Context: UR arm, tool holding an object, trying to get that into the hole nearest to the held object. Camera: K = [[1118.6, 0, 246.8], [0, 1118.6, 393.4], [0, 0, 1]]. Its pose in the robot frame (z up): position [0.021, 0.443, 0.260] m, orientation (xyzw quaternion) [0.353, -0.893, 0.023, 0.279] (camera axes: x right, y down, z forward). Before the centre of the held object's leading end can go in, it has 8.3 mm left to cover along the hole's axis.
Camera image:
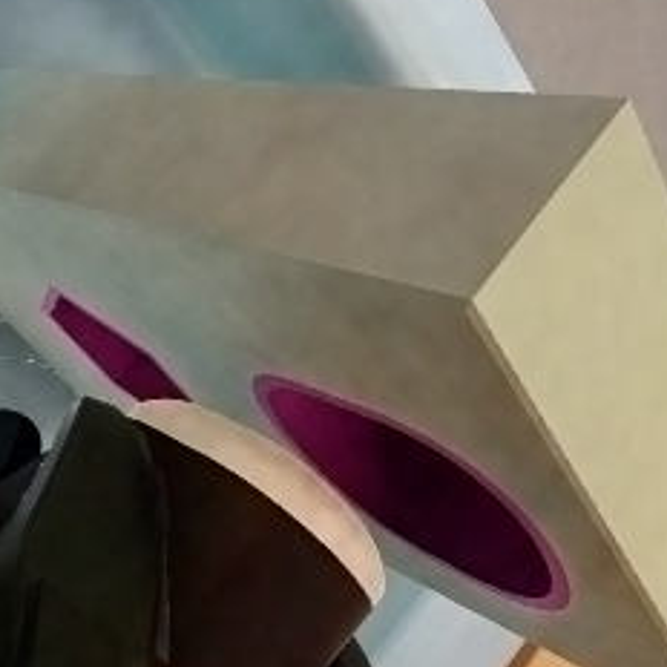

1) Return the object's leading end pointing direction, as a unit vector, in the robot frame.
[0.01, -1.00, 0.00]
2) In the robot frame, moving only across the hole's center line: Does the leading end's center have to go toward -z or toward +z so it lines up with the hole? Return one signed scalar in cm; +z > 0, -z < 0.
0.6
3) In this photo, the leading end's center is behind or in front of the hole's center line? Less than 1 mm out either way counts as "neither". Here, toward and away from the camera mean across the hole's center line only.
in front
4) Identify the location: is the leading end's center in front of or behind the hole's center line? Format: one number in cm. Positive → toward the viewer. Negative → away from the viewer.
0.3
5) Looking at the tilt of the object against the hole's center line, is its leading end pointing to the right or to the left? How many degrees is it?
left, 1°
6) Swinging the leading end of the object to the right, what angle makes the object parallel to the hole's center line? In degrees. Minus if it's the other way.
1
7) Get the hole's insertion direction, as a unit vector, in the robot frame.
[0.00, -1.00, 0.00]
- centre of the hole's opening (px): [407, 493]
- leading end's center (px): [279, 470]
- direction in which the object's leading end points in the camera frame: [0.61, -0.76, 0.23]
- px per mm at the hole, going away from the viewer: 2.1
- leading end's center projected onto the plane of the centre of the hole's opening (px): [320, 419]
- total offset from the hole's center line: 1.5 cm
